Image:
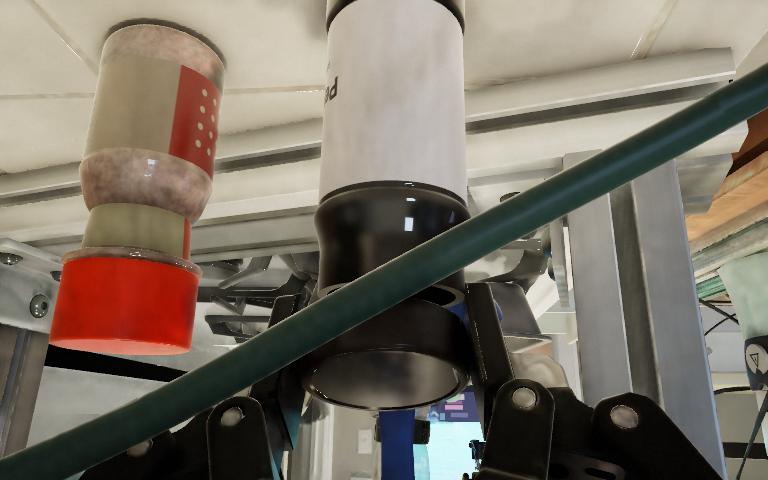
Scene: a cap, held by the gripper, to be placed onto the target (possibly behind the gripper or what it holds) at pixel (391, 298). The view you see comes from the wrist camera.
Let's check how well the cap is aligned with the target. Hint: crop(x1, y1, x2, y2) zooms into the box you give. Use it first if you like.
crop(230, 150, 520, 440)
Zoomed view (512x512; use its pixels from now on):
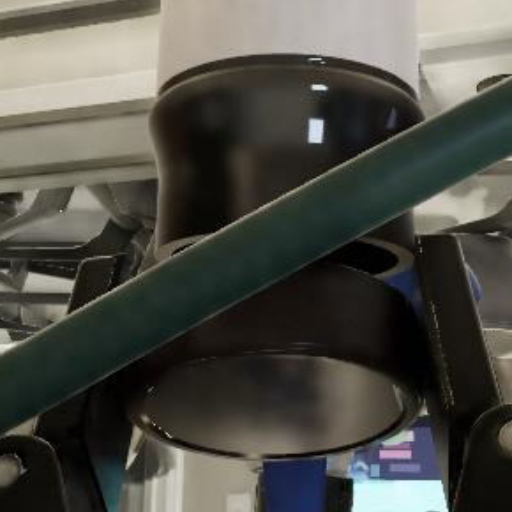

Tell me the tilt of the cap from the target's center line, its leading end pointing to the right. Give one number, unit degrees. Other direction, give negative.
-1
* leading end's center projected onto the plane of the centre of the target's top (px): [273, 270]

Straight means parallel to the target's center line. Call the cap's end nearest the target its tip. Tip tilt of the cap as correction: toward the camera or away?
As correction, the tip should be tilted 18° toward the camera.

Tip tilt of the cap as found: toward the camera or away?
As found, the tip is tilted 18° away from the camera.
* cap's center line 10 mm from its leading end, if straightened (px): [272, 393]
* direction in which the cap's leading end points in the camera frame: [-0.01, -0.81, 0.59]
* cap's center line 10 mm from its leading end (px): [273, 388]
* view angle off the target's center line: 78 degrees
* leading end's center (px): [273, 328]

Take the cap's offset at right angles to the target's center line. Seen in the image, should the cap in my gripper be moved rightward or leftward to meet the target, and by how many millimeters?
Rightward, 1.7 mm

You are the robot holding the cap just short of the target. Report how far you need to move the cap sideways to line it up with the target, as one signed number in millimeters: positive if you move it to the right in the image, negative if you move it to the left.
+1.7 mm

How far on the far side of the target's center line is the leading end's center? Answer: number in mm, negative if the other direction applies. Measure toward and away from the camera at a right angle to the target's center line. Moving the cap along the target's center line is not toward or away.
6.0
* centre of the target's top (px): [284, 262]
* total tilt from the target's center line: 18 degrees
